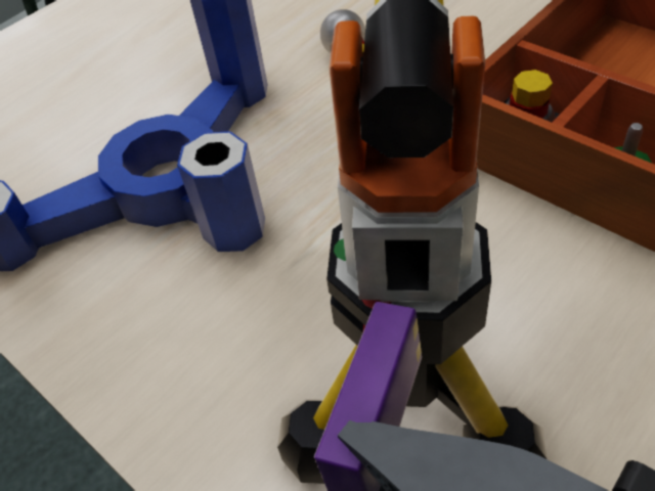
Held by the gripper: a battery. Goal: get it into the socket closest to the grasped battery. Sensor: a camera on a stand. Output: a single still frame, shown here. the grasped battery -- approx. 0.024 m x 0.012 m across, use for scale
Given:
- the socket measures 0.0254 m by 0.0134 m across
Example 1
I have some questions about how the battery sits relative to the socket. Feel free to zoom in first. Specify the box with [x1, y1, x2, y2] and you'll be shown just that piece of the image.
[200, 111, 580, 491]
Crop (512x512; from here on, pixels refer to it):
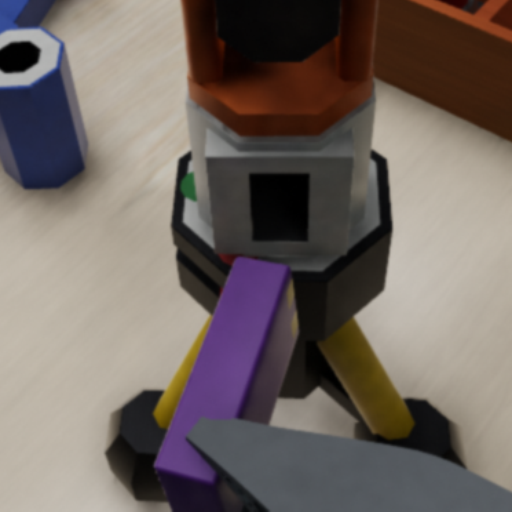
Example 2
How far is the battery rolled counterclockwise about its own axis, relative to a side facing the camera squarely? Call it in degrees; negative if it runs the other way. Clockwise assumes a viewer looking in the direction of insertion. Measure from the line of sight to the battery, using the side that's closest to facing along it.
17
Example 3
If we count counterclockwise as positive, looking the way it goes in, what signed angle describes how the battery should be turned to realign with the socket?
-5°
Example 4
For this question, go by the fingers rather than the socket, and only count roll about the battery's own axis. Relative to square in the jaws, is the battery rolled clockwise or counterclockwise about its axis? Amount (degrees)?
5 degrees counterclockwise
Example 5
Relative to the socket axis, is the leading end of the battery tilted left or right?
Right
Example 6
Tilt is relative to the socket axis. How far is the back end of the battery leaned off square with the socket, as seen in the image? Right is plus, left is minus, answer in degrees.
-15°
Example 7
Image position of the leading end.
(269, 292)
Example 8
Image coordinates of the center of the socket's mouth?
(279, 209)
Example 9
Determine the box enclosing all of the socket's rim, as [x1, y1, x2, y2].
[248, 172, 310, 242]
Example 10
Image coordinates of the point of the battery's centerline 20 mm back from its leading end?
(241, 372)
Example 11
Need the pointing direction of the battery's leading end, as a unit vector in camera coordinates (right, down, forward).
[0.35, -0.72, 0.60]
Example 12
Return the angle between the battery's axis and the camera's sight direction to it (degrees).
57
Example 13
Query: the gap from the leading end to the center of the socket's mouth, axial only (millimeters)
22.7
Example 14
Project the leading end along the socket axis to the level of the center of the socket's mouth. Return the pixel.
(270, 209)
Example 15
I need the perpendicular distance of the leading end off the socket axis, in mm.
2.0
